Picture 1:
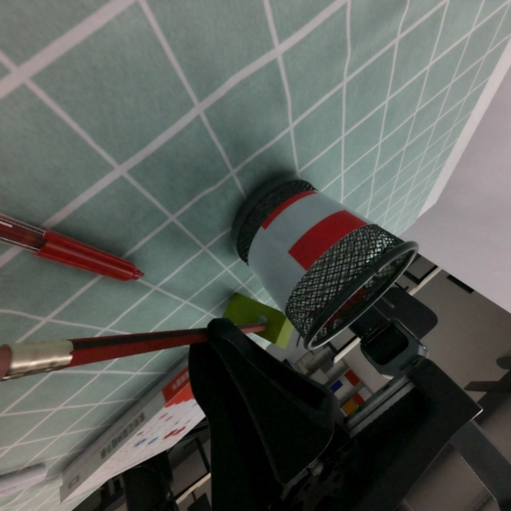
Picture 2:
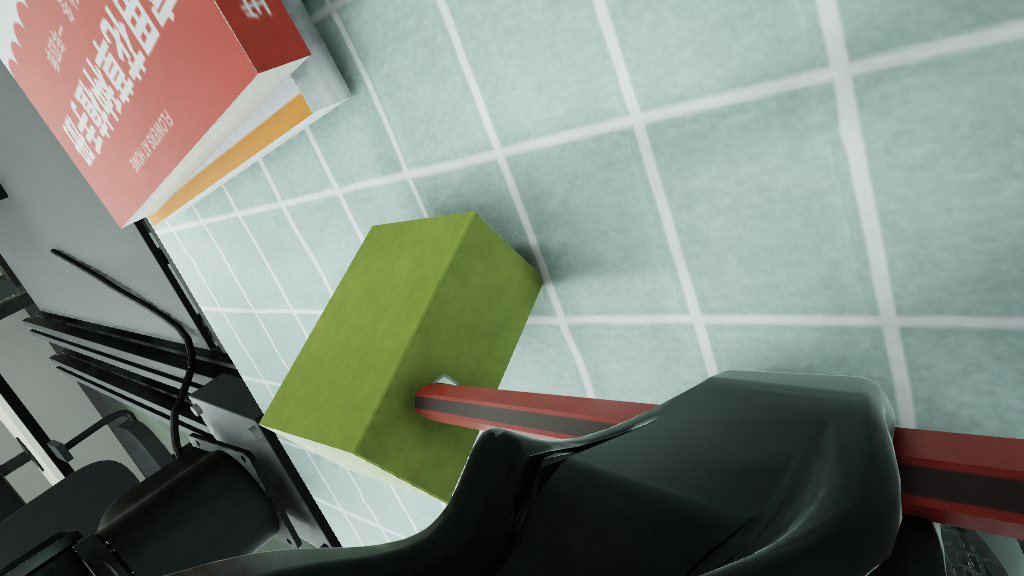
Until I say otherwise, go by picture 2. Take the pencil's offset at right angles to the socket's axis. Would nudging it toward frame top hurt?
No
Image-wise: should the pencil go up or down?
Up
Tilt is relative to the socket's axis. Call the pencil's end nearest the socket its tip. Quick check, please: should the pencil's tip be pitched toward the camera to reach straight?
Yes
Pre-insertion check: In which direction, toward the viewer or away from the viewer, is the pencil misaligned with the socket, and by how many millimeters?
Toward the viewer, 6 mm
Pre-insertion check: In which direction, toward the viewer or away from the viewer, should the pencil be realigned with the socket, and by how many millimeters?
Away from the viewer, 6 mm
